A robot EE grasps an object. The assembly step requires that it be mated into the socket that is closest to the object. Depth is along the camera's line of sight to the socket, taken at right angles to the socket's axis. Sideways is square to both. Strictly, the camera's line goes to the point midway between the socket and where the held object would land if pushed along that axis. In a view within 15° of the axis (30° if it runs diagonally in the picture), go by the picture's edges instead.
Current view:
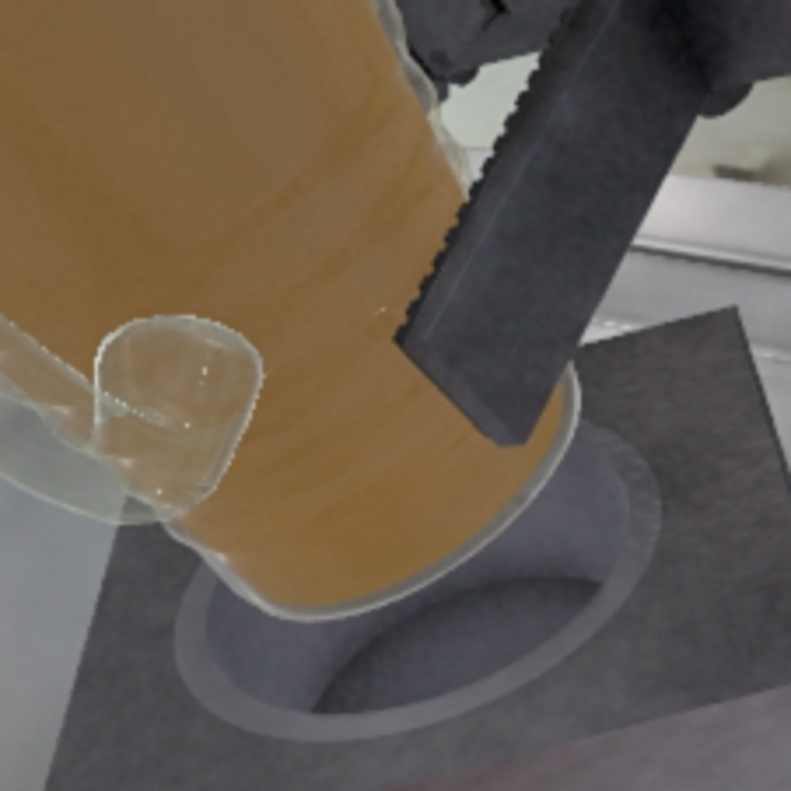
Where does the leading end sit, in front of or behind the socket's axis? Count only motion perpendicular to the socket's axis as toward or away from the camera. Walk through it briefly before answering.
Leading end at (412, 479), socket at (418, 556)
Gap along the axis ≈ 8.8 mm
Pushed straight in, it lands at (431, 522)
Its miss has a component of 26.2 px away from the viewer
Scale that way ≈ 3.4 px/mm
Offset = 26.2 / 3.4 = 7.7 mm
Answer: behind

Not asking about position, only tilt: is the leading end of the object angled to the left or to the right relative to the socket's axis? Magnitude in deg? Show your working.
Leading end at (412, 479)
50 mm back along its center line: (207, 217)
If it were straight, that would be at (280, 188)
The difference has a component of 79.4 px to the left
At about 7.42 px/mm, that's 79.4 / 7.42 = 10.7 mm
Its tail end leans asin(10.7 / 50) = 12° that way, so its leading end points to the right
Answer: right, 12°

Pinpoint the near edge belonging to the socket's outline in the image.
(474, 682)

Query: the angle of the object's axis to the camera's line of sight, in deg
62°
